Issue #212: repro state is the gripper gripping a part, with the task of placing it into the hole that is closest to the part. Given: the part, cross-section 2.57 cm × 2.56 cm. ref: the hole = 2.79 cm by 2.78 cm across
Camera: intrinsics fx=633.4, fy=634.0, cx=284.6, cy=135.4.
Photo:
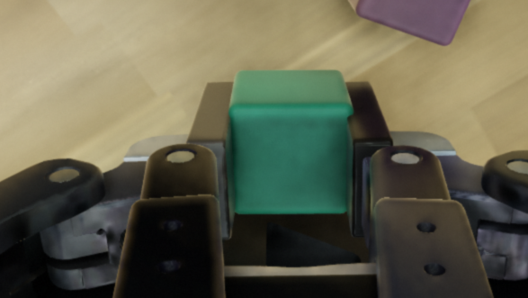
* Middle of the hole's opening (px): (316, 267)
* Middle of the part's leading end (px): (289, 188)
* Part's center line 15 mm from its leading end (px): (289, 130)
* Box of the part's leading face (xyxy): [231, 164, 349, 217]
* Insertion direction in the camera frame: [-0.40, 0.85, 0.34]
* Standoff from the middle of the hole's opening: 0.019 m
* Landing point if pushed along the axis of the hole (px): (259, 250)

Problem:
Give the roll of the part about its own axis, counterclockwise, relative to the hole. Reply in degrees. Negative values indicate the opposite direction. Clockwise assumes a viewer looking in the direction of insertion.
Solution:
0.3

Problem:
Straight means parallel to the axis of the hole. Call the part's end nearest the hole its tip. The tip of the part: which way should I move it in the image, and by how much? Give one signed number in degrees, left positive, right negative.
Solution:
22.3°

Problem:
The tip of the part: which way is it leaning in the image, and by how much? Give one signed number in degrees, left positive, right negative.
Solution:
-22.3°

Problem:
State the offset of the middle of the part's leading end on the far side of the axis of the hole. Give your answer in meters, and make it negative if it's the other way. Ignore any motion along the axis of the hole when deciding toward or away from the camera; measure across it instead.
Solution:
-0.006

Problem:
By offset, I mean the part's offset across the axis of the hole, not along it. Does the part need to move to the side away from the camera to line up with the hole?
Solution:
Yes

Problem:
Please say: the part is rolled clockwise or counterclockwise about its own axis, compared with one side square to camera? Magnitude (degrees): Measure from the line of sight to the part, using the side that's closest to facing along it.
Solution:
1.3 deg counterclockwise

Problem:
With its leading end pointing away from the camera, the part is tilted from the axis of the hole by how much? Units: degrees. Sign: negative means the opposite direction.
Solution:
8.5

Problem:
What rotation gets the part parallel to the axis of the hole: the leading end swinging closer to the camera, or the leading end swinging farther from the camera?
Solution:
Closer
